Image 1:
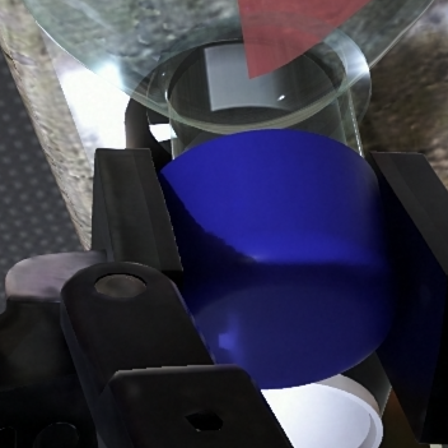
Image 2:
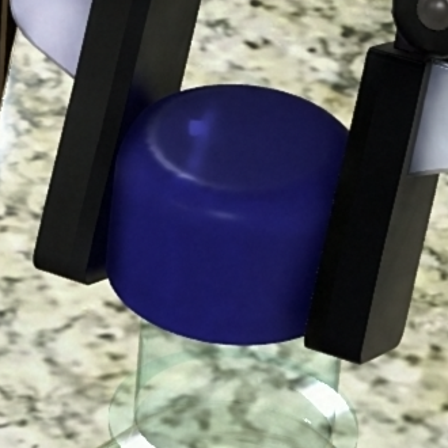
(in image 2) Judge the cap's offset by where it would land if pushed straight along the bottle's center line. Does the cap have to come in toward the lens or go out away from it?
in
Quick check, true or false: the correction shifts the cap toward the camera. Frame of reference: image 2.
True
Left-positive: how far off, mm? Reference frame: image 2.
2.0 mm
